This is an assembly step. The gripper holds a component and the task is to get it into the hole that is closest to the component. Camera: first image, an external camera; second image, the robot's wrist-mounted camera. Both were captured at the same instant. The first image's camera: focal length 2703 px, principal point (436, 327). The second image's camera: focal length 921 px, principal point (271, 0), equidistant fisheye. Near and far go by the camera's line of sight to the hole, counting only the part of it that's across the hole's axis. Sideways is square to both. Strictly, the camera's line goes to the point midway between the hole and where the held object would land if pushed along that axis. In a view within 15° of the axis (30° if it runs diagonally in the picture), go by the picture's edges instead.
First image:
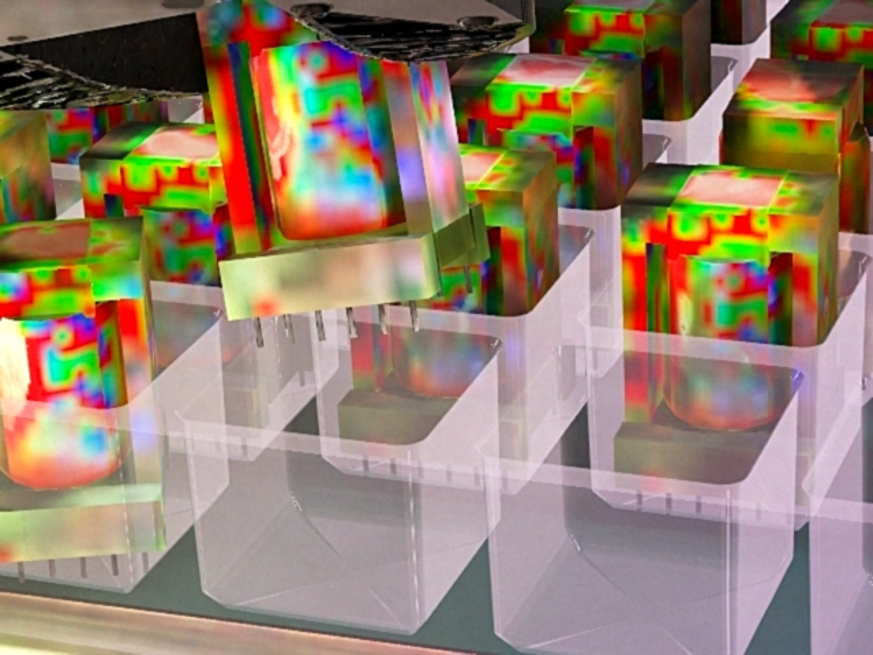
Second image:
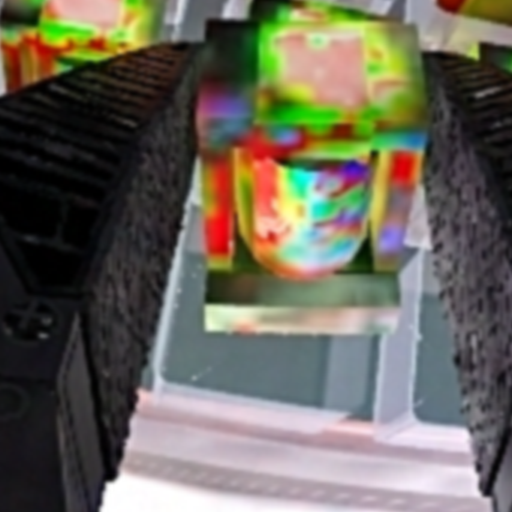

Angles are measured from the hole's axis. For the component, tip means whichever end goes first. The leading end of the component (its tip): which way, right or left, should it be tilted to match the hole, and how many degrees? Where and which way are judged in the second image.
Left, 14°
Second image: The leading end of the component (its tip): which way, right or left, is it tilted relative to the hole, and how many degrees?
Right, 14°
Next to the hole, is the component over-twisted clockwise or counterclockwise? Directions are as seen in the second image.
counterclockwise
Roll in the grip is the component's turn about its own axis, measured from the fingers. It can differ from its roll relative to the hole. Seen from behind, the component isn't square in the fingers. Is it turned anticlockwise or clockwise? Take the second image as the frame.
anticlockwise
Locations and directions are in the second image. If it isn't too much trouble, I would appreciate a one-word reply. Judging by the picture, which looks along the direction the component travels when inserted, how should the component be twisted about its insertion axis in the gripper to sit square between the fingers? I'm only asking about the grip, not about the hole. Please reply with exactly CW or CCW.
CW
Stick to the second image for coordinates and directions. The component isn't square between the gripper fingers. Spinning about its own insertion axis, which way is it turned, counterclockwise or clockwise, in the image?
counterclockwise
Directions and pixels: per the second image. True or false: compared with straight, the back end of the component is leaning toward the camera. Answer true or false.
false
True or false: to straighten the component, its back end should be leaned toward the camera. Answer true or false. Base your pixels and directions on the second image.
true
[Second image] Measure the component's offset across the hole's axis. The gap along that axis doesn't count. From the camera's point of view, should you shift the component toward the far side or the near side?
The near side
